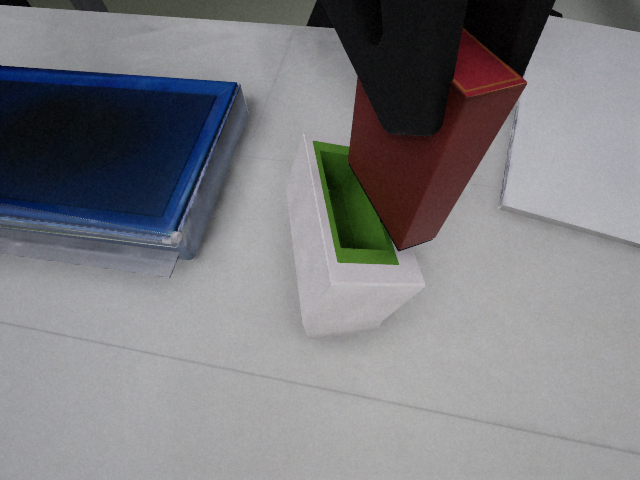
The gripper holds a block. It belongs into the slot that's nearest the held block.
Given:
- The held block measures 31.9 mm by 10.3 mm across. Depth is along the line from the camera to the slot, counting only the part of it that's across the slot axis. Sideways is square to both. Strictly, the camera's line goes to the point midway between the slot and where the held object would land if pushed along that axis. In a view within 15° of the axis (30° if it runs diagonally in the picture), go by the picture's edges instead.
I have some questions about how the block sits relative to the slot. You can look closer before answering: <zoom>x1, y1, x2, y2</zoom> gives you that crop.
<zoom>280, 100, 510, 330</zoom>
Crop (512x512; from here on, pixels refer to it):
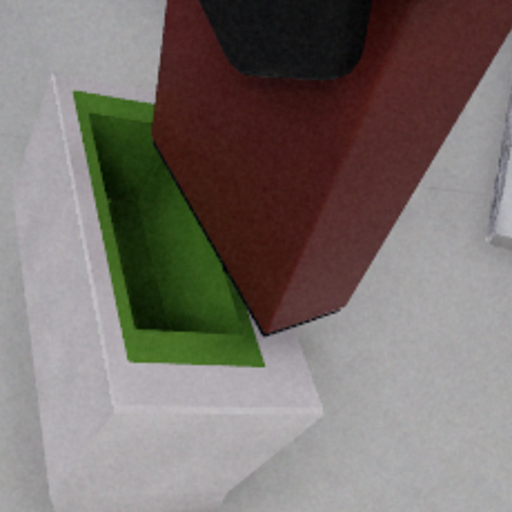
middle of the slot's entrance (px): [159, 215]
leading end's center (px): [238, 221]
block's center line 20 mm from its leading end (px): [276, 95]
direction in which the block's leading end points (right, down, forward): [-0.01, 0.52, 0.86]
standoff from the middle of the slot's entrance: 4.7 mm
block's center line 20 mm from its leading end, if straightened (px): [331, 92]
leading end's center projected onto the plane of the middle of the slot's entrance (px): [221, 245]

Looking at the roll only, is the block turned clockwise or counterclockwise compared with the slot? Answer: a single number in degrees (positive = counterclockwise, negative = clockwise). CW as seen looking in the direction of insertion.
12

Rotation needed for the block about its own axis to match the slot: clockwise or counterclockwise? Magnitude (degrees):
clockwise, 12 degrees

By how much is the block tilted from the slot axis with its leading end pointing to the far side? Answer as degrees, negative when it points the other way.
13

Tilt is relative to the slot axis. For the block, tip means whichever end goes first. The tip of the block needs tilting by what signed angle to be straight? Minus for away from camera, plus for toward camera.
+13°

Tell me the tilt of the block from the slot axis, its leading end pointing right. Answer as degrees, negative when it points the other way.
13

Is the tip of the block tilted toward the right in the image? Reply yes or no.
yes

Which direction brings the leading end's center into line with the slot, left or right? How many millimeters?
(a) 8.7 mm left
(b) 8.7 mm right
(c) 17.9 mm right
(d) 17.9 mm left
a

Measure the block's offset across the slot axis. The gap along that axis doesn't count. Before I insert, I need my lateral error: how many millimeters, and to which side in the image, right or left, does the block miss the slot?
8.7 mm, right
